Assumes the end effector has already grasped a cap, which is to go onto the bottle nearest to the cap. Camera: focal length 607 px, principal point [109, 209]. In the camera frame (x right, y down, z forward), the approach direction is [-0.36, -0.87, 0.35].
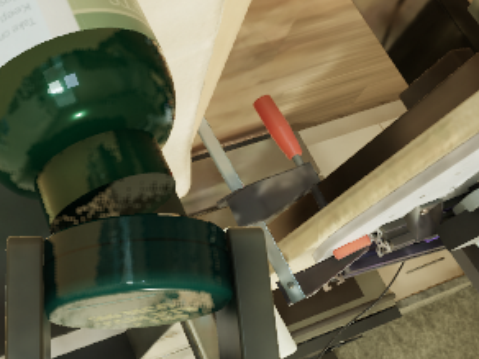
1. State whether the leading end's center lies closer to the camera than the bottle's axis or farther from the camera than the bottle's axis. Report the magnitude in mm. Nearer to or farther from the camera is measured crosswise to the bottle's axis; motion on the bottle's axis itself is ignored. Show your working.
Leading end at [131, 246], bottle at [113, 209]
Gap along the axis ≈ 10.8 mm
Pushed straight on, it lands at [113, 202]
Its miss has a component of 6.4 px closer to the camera
Scale that way ≈ 1.59 px/mm
Offset = 6.4 / 1.59 = 4.0 mm
Answer: 4.0 mm closer
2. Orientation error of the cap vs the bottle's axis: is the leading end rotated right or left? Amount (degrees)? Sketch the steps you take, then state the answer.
Leading end at [131, 246]
10 mm back along its center line: [135, 292]
If it were straight, that would be at [149, 288]
The difference has a component of 13.8 px left
At about 4.83 px/mm, that's 13.8 / 4.83 = 2.9 mm
Its tail end leans asin(2.9 / 10) = 17° that way, so its leading end points right
Answer: 17° right
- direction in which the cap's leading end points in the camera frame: [-0.07, -0.93, 0.36]
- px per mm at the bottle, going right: 4.4
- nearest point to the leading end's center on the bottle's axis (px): [131, 251]
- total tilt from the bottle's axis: 17°
